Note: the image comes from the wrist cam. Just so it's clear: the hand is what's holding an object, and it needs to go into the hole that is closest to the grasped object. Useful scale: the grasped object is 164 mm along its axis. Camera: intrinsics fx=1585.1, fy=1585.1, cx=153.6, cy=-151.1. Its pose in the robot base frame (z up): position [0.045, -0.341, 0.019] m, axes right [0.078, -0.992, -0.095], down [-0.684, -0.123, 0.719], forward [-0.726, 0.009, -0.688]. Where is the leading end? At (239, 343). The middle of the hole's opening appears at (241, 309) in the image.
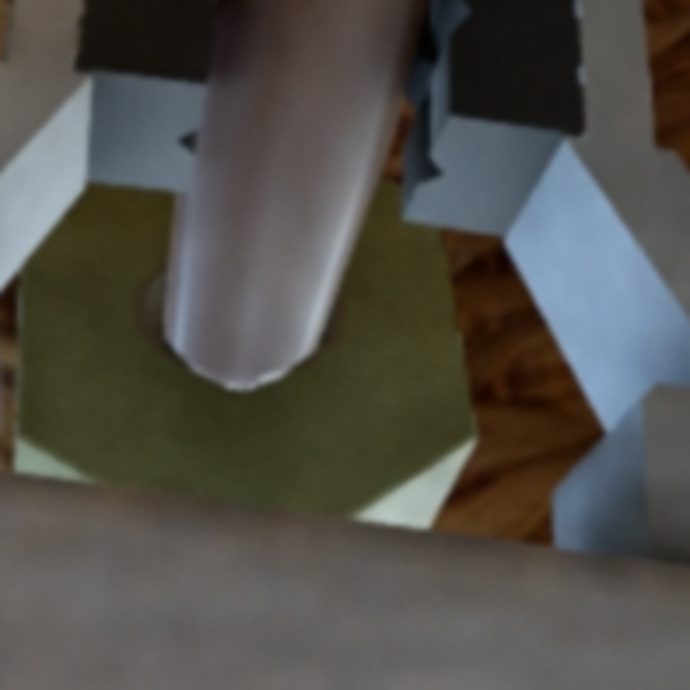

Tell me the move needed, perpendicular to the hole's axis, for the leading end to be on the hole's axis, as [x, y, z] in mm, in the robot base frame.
[0.0, -1.4, -12.6]
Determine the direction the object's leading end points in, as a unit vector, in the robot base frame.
[-1.00, -0.01, -0.01]
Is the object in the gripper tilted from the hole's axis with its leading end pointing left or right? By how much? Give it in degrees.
0.4° right
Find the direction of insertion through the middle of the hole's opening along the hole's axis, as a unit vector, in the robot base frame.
[-1.00, 0.00, 0.00]
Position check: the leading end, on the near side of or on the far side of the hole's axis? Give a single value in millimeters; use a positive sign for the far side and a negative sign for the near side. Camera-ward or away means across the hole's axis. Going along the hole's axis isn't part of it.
-12.7
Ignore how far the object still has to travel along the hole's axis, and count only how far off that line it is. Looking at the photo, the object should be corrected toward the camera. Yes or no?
No
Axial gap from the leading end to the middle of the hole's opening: 16.5 mm
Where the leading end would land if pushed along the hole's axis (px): (222, 410)
